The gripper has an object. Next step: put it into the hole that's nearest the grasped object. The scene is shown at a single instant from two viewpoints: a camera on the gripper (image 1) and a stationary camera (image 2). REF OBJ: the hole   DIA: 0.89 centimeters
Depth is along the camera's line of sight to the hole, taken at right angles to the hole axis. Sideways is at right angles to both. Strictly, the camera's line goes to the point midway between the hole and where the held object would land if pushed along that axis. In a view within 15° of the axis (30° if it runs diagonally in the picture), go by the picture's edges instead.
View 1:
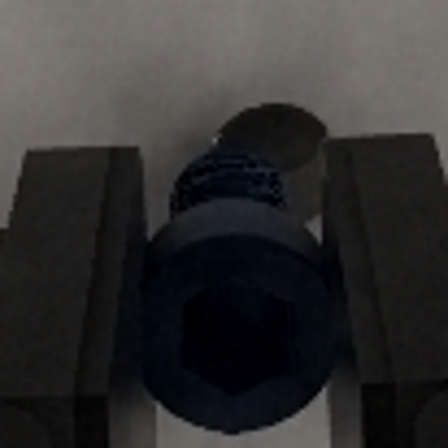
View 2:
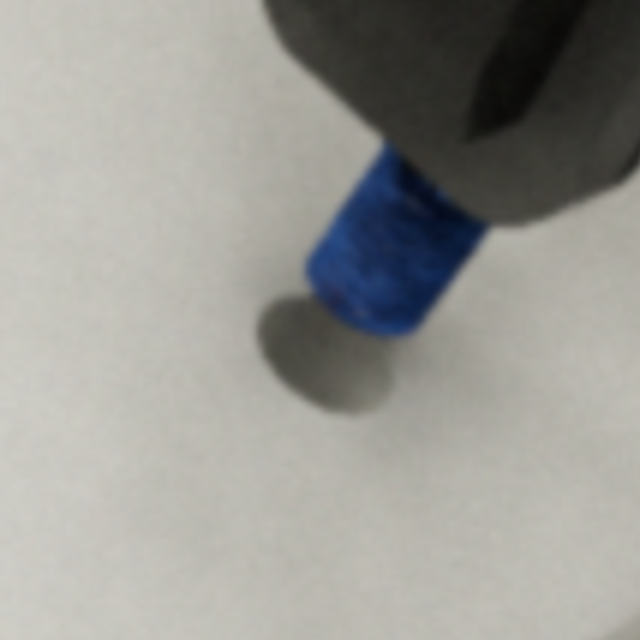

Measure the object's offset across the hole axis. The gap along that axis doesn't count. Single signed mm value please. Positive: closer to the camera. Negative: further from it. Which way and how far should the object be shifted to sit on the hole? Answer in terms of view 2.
3.6
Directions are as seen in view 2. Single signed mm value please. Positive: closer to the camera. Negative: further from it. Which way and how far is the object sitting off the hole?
-3.6
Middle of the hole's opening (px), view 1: x=274, y=167
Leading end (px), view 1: x=228, y=202
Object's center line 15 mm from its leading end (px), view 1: x=231, y=268
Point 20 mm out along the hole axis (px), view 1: x=281, y=252
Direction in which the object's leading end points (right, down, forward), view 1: [-0.04, -0.18, 0.98]
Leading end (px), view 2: x=363, y=291
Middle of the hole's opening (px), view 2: x=327, y=353
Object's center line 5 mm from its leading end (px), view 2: x=401, y=237
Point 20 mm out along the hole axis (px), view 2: x=490, y=125
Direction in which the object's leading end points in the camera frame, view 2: [-0.37, 0.70, 0.61]
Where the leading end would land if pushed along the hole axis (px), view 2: x=344, y=319
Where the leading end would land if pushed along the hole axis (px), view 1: x=228, y=191
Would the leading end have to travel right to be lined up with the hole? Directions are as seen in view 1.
Yes
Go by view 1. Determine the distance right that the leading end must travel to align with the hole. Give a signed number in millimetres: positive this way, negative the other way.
3.3
